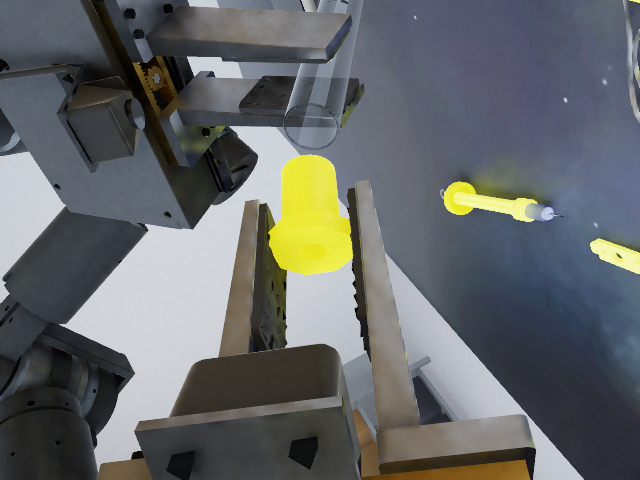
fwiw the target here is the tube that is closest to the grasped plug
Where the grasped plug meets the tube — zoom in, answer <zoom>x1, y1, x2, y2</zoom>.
<zoom>200, 50, 450, 300</zoom>
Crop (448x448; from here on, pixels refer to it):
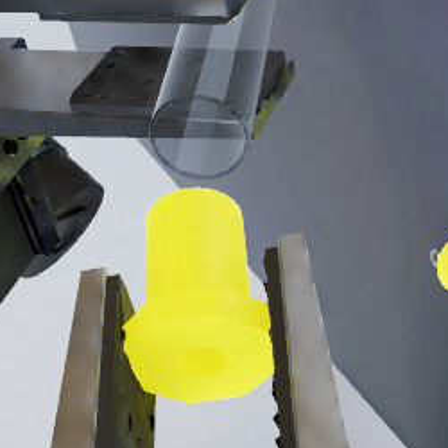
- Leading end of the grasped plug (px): x=194, y=219
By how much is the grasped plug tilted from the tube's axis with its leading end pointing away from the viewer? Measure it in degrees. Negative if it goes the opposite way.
-7
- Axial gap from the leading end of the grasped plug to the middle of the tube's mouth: 26.9 mm
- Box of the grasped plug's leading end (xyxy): [146, 186, 242, 249]
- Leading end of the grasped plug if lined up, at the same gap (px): x=175, y=232
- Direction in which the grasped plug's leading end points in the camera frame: [-0.06, -0.82, 0.57]
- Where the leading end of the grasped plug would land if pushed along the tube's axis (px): x=215, y=125
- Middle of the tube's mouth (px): x=198, y=139
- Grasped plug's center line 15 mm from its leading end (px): x=198, y=291
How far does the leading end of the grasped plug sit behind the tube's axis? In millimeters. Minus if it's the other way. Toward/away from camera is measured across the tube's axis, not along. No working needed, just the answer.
-3.8
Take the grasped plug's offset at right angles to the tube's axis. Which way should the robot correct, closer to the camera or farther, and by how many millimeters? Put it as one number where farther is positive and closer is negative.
+3.8 mm
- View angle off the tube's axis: 36 degrees
